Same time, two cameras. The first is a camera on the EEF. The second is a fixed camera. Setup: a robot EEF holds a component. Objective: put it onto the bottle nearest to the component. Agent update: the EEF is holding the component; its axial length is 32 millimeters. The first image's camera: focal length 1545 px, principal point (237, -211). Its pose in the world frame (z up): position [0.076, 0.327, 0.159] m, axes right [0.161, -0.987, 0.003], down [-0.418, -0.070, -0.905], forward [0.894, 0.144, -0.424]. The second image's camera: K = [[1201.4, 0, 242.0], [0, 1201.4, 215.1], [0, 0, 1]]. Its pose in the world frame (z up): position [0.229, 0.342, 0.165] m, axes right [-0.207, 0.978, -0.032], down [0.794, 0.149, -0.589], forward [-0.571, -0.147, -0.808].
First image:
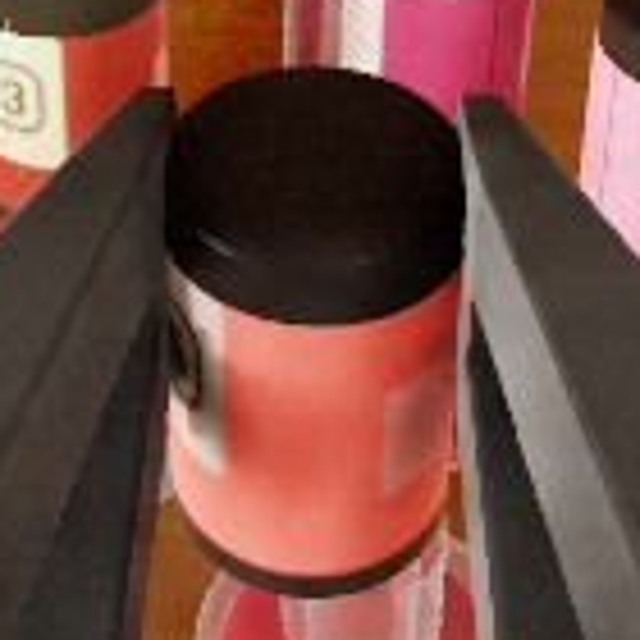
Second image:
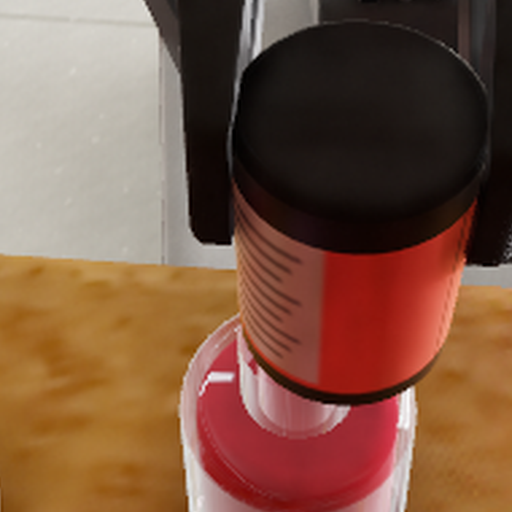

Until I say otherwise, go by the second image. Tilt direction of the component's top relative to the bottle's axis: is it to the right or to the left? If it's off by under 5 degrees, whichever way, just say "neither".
neither
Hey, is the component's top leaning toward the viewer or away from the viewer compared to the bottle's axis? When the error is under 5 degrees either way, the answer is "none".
none
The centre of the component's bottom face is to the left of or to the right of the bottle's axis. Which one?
Right
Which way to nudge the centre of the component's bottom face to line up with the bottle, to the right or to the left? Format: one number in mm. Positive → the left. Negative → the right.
4.7
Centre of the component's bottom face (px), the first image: (308, 474)
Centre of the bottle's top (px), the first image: (365, 521)
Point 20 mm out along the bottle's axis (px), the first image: (375, 332)
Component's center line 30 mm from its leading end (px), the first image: (315, 172)
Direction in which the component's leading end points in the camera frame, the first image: [0.00, 0.90, 0.43]
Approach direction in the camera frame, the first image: [0.00, 0.91, 0.42]
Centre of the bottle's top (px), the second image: (298, 336)
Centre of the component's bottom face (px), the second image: (344, 312)
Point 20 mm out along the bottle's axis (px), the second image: (299, 227)
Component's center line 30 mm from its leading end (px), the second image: (359, 121)
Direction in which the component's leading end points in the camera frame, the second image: [0.02, 0.60, 0.80]
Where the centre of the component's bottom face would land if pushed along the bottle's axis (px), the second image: (342, 337)
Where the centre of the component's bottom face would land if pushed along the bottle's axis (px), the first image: (306, 520)
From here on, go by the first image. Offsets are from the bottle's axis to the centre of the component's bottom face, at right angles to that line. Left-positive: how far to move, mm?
-4.7 mm
